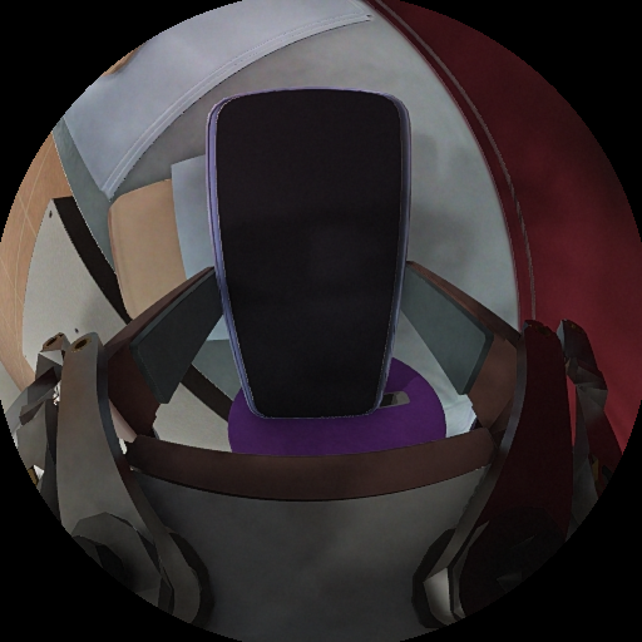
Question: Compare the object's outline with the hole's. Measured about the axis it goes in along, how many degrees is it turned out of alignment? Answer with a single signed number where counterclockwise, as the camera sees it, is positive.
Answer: -3 degrees
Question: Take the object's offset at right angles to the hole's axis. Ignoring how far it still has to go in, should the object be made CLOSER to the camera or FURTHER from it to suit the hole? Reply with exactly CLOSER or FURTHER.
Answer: FURTHER
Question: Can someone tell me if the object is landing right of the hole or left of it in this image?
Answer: It's landing left of it.
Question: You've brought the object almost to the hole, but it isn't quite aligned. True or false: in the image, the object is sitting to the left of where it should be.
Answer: True
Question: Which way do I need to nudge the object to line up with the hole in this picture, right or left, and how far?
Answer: Right, 14.0 mm
